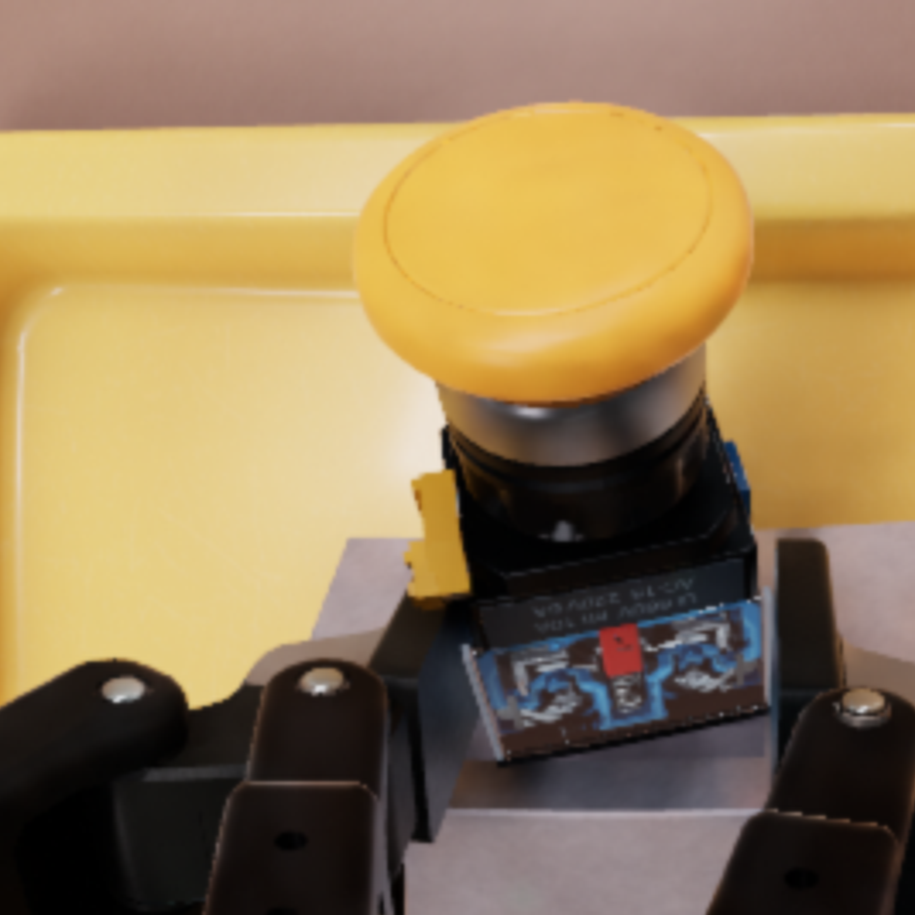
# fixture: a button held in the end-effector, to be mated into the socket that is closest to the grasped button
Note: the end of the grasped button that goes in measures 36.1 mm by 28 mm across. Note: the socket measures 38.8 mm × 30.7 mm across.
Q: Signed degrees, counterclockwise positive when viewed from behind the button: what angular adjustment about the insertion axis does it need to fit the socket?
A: -14.3
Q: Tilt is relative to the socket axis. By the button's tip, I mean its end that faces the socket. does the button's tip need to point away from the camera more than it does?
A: no
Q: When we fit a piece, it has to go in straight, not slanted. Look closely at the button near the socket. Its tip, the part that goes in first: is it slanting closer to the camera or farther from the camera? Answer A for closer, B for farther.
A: B
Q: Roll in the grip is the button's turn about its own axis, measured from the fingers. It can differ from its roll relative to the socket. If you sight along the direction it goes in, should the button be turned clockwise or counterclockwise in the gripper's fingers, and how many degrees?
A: Clockwise, 15.3 degrees
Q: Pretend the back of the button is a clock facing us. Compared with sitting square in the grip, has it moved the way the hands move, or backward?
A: It has moved backward, 15.3°.
